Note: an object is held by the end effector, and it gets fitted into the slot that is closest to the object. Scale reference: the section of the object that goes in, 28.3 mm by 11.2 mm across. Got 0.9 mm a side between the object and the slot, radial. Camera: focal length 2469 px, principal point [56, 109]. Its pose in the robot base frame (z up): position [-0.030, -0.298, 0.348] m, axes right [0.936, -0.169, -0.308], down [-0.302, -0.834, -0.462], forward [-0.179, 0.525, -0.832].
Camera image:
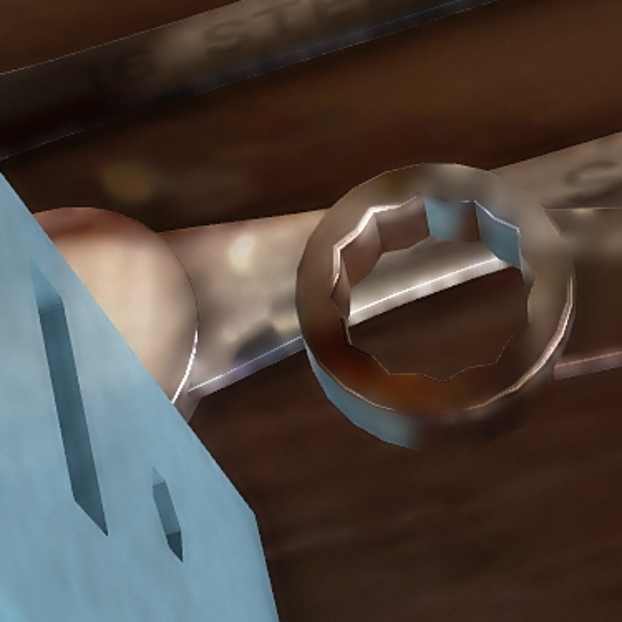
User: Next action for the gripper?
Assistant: Tilt the object's rear end 10.3° toward the top of the picture, pivoting on its leading end. Move the object 1.6 mm to the near side. Then guide it straight in.
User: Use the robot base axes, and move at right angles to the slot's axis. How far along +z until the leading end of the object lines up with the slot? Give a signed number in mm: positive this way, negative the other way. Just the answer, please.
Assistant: 1.3
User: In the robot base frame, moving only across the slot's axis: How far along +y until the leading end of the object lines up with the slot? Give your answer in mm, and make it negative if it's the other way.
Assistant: -1.0
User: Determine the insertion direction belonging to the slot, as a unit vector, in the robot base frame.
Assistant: [-1.00, 0.00, 0.00]
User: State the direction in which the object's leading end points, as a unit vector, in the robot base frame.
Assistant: [-0.98, 0.15, 0.10]
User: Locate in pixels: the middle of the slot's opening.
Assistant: [67, 394]
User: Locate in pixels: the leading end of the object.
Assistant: [300, 321]
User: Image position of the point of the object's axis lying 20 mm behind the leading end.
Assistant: [484, 300]
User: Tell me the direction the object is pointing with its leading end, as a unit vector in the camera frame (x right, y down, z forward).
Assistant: [-0.98, 0.13, 0.17]
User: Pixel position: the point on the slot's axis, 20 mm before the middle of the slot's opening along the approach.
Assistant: [239, 342]
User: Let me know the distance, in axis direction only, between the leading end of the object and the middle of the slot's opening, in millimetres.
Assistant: 26.8
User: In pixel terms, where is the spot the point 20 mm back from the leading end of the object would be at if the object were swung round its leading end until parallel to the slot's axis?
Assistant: [477, 267]
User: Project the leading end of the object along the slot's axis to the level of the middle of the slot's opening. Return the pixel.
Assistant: [69, 390]
